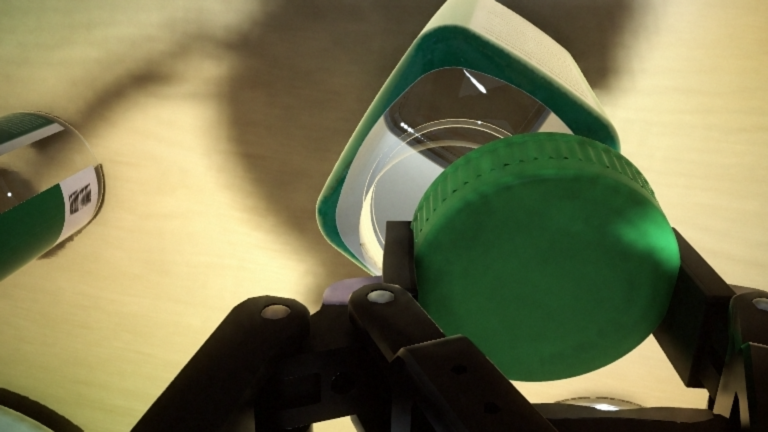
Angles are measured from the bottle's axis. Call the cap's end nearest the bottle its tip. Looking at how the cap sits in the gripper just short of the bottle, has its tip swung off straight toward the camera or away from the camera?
Its tip has swung 10° toward the camera.
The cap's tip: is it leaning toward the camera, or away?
toward
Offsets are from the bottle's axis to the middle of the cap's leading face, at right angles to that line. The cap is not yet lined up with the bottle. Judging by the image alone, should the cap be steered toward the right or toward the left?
Toward the left
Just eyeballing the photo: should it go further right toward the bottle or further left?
It should go further left.
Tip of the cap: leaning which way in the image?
Left
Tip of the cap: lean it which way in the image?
Right
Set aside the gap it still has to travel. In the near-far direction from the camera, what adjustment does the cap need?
Move it farther from the camera.
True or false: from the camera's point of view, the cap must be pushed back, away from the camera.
True
